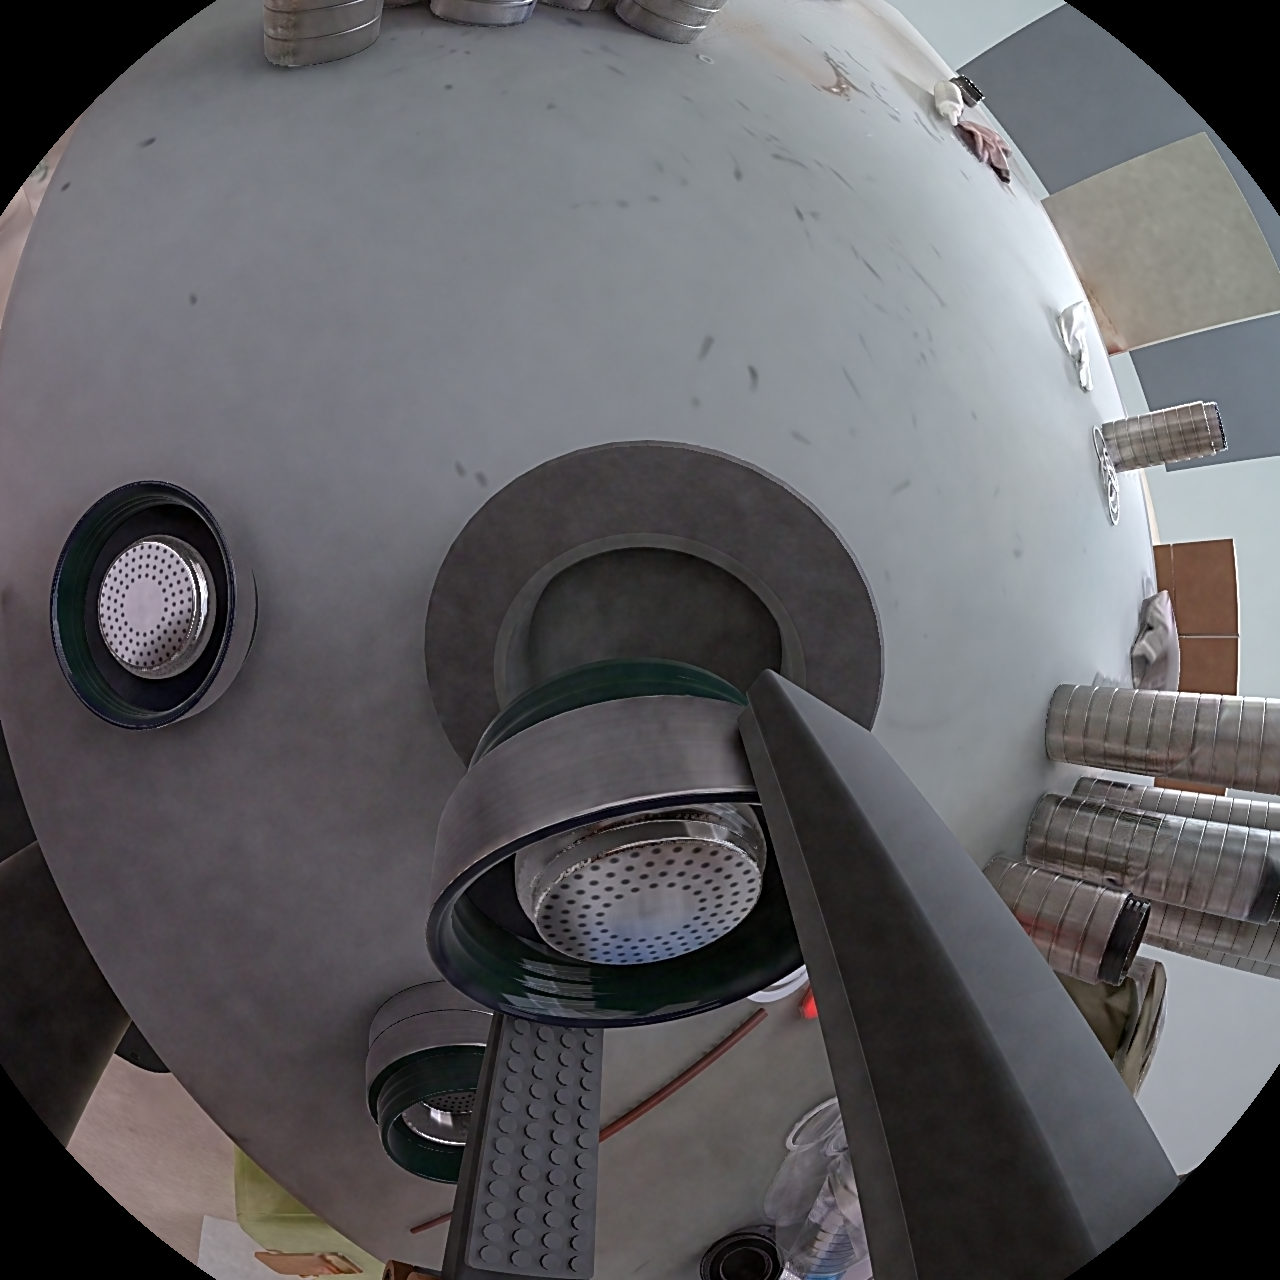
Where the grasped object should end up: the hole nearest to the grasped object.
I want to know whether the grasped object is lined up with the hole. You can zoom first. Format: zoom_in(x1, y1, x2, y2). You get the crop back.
zoom_in(250, 420, 990, 1160)
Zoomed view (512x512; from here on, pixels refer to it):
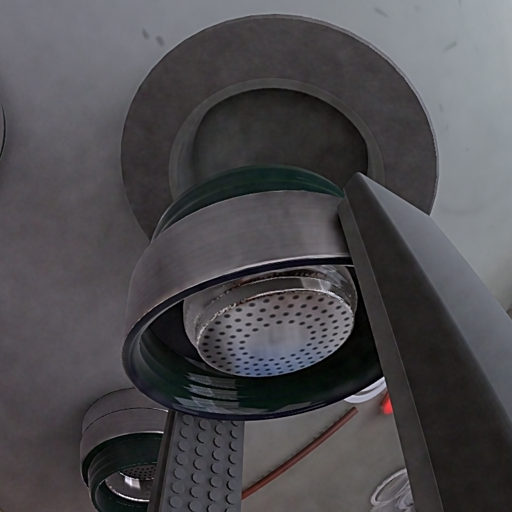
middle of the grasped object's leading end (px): (258, 253)
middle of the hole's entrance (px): (273, 188)
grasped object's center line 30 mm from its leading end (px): (277, 341)
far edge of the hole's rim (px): (256, 265)
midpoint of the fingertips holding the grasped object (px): (280, 297)
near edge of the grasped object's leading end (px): (280, 163)
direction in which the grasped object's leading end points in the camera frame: [-0.17, -0.47, 0.87]
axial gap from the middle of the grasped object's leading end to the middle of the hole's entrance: 15 mm
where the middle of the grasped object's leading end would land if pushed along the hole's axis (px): (264, 225)
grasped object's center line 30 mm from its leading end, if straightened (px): (240, 332)
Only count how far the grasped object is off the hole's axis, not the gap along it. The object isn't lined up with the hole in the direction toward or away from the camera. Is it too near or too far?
Too far
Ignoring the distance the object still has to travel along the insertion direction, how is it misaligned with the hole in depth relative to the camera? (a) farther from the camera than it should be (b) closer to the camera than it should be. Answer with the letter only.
a
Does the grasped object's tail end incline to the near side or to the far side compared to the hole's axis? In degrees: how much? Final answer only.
far side, 4 deg
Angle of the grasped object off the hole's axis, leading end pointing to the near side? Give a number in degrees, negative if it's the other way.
4
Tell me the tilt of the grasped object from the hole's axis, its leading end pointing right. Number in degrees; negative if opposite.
-17
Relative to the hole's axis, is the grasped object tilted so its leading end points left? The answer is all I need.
yes
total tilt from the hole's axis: 17 deg
